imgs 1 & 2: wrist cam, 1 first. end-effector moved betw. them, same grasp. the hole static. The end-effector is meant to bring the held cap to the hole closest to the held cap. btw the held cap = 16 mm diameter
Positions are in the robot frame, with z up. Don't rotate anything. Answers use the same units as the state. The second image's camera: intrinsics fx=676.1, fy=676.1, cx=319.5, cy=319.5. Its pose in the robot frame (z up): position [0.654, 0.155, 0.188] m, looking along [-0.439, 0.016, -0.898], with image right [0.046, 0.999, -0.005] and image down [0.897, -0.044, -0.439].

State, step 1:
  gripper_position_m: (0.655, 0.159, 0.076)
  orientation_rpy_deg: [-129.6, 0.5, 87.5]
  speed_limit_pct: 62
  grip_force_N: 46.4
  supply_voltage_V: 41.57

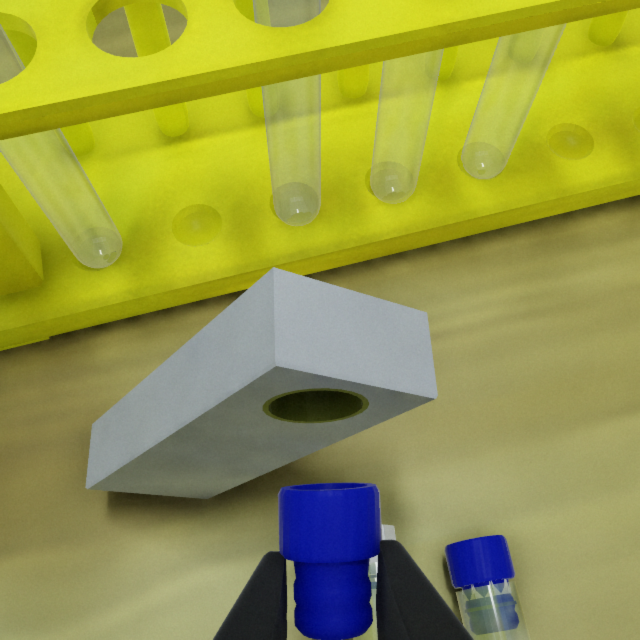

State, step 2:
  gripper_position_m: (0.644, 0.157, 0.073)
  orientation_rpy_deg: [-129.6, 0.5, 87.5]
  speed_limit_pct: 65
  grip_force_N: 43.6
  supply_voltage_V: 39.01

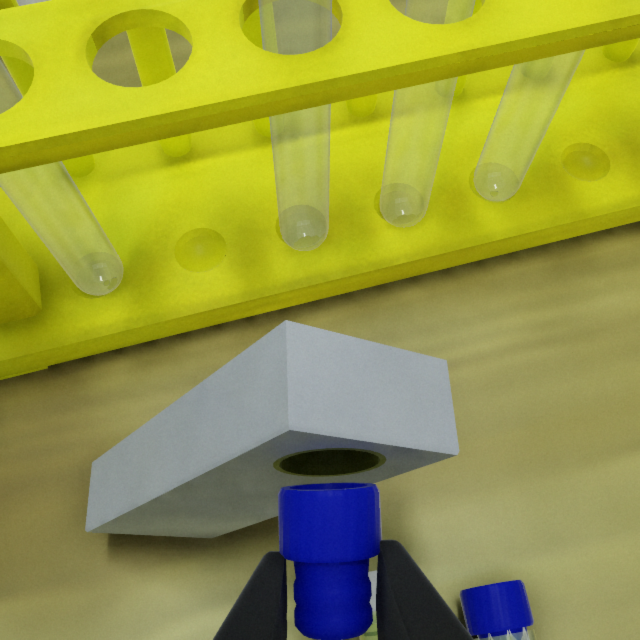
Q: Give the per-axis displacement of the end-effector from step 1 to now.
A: (-0.011, -0.002, -0.003)

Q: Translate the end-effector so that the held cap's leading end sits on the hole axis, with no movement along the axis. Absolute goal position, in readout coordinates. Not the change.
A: (0.644, 0.158, 0.067)
